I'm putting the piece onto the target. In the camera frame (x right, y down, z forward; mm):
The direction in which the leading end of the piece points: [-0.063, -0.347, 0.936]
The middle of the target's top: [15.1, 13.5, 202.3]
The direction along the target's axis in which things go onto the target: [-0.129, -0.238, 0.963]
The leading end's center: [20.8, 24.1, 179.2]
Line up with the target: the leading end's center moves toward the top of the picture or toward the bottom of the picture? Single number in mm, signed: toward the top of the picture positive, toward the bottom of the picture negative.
4.8

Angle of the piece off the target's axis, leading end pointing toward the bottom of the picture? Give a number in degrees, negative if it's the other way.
-6

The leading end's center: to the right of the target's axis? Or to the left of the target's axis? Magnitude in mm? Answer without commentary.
right, 2.5 mm

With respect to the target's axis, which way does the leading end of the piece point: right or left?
right
